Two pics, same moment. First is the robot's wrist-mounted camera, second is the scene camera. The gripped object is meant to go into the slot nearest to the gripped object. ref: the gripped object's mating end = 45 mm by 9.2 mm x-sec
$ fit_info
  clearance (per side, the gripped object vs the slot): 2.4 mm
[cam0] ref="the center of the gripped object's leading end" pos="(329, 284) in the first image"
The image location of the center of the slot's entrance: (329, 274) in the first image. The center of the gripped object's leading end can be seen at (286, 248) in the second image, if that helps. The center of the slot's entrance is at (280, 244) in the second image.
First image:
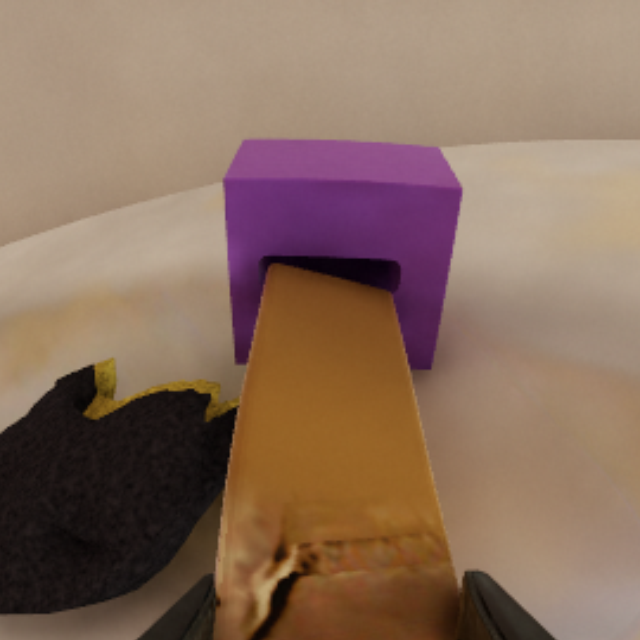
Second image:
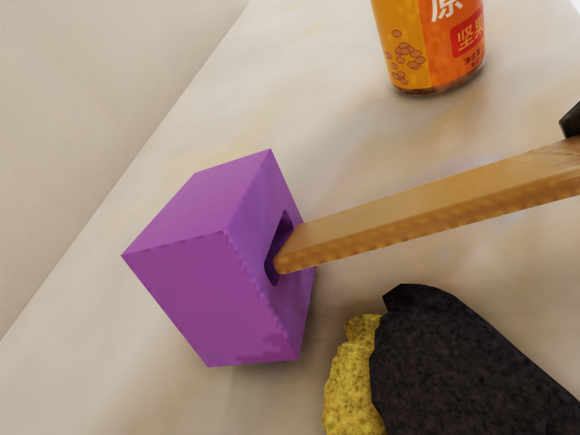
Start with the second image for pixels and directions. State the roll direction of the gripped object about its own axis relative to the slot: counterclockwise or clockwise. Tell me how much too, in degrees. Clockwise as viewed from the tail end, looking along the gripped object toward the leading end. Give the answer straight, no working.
14 degrees clockwise

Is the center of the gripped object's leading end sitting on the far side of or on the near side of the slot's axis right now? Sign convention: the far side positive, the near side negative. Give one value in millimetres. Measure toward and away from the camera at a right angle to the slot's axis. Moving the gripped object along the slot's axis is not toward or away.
1.7

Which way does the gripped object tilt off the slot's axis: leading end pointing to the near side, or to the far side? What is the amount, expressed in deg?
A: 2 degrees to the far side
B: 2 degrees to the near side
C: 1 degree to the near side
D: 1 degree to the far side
A

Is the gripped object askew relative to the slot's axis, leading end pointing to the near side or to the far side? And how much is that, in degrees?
2 degrees to the far side

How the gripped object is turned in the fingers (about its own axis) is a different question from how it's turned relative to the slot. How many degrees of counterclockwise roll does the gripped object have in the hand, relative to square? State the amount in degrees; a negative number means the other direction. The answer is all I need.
-17

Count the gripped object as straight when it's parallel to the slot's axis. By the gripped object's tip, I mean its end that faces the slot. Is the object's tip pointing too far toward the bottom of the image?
Yes

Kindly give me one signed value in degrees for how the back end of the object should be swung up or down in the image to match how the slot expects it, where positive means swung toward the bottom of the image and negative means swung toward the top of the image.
+4°
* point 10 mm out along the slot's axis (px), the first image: (329, 288)
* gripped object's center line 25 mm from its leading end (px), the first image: (331, 318)
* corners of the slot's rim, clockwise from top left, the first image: (257, 255), (402, 260), (398, 294), (258, 290)
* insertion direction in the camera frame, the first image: [-0.02, -0.72, 0.69]
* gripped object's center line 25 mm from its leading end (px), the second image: (333, 234)
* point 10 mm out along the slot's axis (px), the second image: (299, 240)
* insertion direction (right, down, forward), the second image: [-0.91, 0.22, 0.35]
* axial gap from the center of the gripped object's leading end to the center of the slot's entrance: 2.2 mm
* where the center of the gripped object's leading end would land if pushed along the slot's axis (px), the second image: (282, 249)
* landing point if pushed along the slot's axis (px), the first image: (329, 281)

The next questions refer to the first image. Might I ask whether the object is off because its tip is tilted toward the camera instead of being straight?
No

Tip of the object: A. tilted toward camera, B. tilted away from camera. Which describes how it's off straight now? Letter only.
B
